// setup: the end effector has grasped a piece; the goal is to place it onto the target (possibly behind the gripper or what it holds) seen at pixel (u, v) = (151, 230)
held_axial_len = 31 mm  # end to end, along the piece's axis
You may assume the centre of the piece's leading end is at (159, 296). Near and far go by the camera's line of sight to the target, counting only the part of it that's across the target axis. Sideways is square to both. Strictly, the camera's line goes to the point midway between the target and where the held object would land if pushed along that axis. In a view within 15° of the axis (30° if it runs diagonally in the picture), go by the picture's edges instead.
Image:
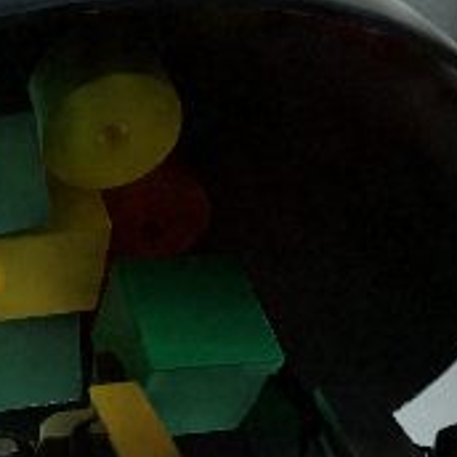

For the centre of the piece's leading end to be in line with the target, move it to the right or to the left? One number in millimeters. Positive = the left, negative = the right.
-4.2
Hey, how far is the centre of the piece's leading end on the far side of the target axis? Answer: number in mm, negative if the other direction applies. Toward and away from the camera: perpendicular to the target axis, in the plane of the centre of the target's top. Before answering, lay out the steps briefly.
Leading end at (159, 296), target at (151, 230)
Gap along the axis ≈ 16.4 mm
Pushed straight on, it lands at (141, 249)
Its miss has a component of 14.2 px further from the camera
Scale that way ≈ 2.35 px/mm
Offset = 14.2 / 2.35 = 6.0 mm
Final answer: +6.0
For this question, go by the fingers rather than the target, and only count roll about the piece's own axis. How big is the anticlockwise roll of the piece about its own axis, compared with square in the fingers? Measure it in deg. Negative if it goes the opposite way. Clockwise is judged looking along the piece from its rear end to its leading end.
-9
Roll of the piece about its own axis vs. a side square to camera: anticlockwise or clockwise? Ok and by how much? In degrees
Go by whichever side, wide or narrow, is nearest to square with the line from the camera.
Clockwise, 27°
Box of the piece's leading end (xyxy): [89, 252, 236, 336]
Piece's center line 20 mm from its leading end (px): (182, 361)
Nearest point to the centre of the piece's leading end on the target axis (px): (170, 277)
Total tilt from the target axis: 1°
